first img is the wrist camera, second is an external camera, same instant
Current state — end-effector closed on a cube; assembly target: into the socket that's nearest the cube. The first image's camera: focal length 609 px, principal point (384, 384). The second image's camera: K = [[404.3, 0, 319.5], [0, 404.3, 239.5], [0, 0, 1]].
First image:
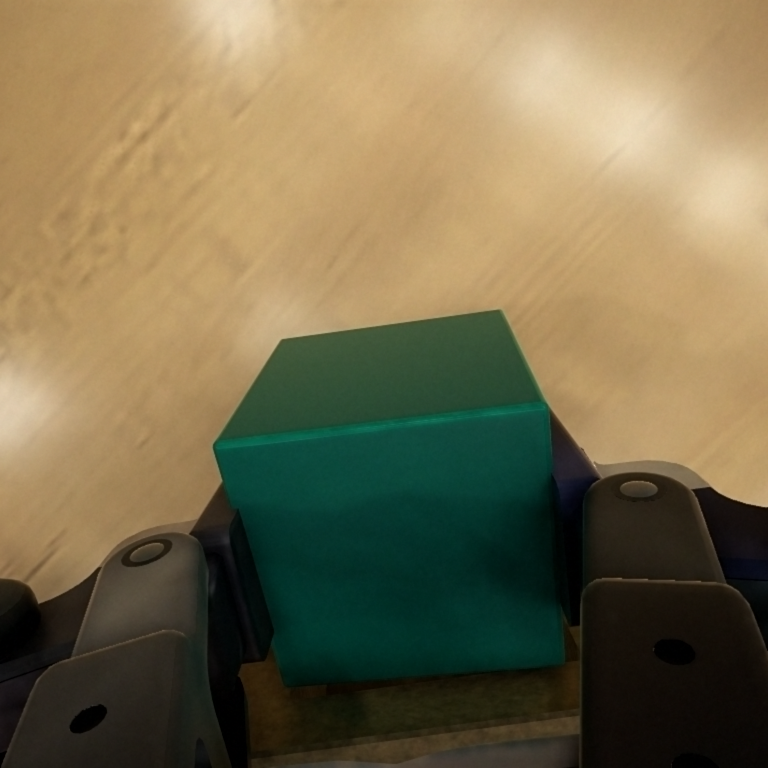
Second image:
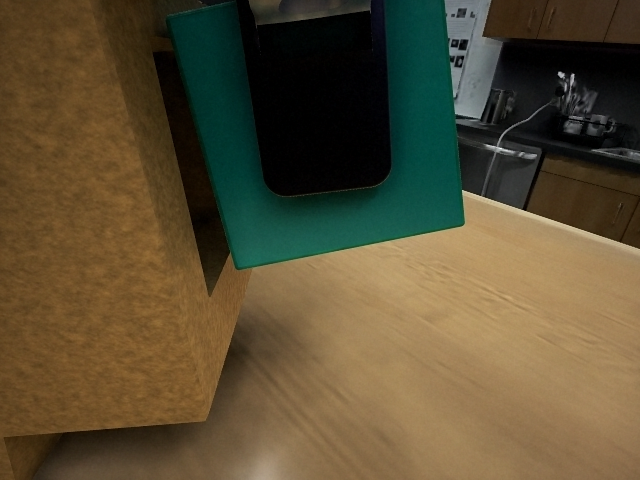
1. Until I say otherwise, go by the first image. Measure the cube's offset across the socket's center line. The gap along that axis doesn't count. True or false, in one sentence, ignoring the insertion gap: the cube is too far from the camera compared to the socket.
False, it is not too far from the camera.
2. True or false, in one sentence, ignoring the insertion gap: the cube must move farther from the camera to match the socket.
True, it must move farther from the camera.
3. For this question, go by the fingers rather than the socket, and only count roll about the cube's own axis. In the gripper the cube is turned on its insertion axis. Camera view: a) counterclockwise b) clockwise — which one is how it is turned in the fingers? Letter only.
b
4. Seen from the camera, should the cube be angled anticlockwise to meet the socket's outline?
Yes
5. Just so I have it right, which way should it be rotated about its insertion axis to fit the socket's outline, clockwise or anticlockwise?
Anticlockwise
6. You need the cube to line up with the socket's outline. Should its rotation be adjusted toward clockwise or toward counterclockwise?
It should be adjusted toward counterclockwise.
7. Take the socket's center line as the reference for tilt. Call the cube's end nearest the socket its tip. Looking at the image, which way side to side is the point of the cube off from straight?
Right
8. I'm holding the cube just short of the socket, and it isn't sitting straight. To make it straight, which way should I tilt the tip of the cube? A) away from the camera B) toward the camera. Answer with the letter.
B
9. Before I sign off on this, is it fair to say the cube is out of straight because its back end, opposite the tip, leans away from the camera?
No
